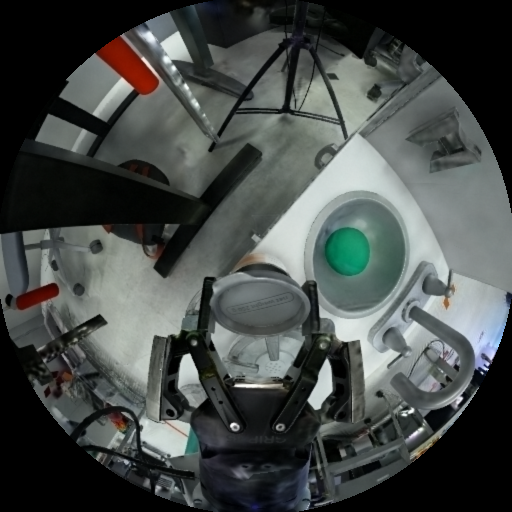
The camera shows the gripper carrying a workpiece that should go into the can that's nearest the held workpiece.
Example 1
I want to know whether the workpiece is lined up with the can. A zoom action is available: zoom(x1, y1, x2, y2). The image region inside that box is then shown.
zoom(170, 210, 360, 400)
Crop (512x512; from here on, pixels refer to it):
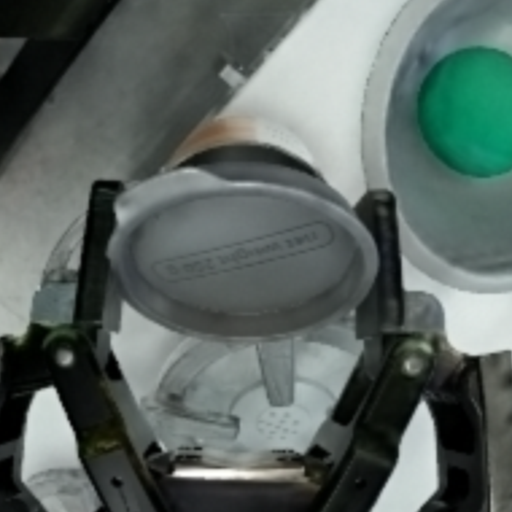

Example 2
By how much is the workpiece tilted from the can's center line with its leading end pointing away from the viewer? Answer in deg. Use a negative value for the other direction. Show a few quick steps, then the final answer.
If it were straight, the workpiece would be seen about 24° from end-on
It's seen about 52° from end-on
Its back end leans 52 - 24 = 28° away from the viewer, so its leading end points toward the viewer
Answer: -28

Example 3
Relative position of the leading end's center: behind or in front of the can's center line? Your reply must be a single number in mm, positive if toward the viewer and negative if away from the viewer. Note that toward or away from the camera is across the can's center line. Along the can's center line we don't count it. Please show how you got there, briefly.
Leading end at (242, 251), can at (240, 241)
Gap along the axis ≈ 26.4 mm
Pushed straight in, it lands at (243, 216)
Its miss has a component of 25.3 px toward the viewer
Scale that way ≈ 3.01 px/mm
Offset = 25.3 / 3.01 = 8.4 mm
Answer: 8.4

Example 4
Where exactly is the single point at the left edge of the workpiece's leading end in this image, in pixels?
(125, 245)

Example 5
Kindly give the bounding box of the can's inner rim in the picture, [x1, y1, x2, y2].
[143, 143, 340, 325]

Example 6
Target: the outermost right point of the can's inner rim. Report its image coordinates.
(340, 242)

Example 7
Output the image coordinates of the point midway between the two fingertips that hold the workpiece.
(241, 178)

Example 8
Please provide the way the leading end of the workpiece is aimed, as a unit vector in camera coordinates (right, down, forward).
[0.03, -0.59, 0.80]

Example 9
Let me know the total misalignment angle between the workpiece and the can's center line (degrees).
28
